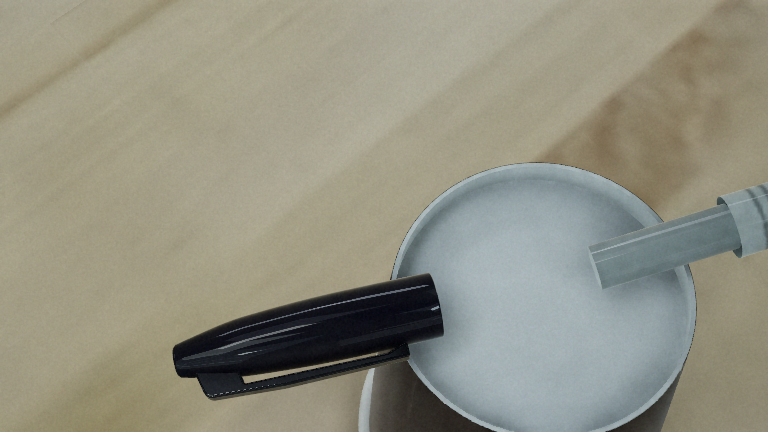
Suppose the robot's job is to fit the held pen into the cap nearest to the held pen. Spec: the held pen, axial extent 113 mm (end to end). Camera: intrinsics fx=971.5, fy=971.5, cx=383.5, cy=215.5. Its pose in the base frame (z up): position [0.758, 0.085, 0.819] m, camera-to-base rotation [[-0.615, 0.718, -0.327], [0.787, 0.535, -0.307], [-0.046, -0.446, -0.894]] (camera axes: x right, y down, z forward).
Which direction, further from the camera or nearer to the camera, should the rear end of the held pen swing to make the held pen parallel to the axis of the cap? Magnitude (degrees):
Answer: 11 degrees further
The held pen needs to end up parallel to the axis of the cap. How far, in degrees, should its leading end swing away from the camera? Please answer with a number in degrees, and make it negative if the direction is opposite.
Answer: -11
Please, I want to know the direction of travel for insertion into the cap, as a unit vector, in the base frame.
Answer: [0.77, -0.64, 0.01]
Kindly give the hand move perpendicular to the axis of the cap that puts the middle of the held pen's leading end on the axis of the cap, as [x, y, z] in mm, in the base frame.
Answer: [-0.2, -0.2, -1.5]
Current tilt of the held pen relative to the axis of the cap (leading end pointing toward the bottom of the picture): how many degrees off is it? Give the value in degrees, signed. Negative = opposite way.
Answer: 5
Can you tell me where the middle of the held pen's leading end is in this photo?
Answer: (594, 268)
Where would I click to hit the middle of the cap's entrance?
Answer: (436, 304)
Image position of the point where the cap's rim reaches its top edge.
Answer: (430, 278)
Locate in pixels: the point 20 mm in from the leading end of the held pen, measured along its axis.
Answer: (695, 236)
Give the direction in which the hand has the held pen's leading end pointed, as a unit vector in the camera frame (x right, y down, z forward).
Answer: [-0.95, 0.31, 0.11]
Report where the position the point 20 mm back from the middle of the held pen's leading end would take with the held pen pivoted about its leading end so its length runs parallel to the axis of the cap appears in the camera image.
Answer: (693, 246)
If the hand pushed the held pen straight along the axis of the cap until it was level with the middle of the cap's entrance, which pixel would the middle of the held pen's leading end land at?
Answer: (437, 302)
